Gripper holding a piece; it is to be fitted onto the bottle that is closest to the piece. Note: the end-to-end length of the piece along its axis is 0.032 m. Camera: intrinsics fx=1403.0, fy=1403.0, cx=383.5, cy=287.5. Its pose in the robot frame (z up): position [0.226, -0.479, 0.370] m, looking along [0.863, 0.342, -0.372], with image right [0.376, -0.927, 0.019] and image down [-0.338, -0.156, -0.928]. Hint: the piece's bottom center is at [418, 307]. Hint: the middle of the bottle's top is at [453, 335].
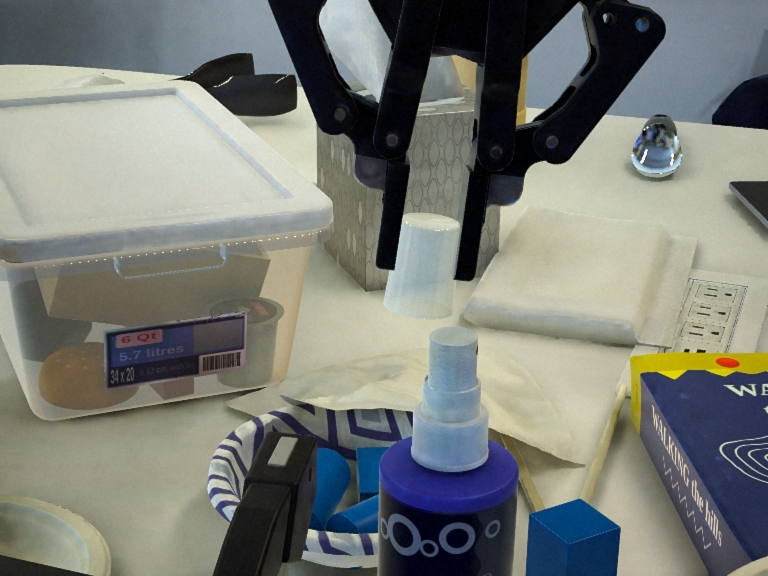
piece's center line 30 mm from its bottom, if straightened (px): [420, 226]
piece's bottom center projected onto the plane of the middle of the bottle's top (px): [417, 335]
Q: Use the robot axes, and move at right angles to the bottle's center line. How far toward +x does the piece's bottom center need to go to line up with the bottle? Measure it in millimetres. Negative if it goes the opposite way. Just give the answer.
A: +5.4
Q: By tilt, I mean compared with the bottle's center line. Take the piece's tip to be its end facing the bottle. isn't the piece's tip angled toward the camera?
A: yes
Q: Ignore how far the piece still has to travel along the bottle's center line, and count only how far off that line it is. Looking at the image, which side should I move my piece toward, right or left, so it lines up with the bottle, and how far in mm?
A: Right, 12.6 mm
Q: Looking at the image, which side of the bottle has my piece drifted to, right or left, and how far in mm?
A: Left, 12.6 mm
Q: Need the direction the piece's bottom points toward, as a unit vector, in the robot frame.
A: [-0.11, 0.07, -0.99]
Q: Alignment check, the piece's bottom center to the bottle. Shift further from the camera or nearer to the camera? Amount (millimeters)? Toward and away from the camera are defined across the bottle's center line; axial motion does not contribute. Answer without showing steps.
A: further, 1.3 mm
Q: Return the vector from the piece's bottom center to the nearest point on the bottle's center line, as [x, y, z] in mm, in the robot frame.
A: [5.4, -11.5, 0.0]
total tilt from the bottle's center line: 8°
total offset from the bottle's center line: 12.7 mm
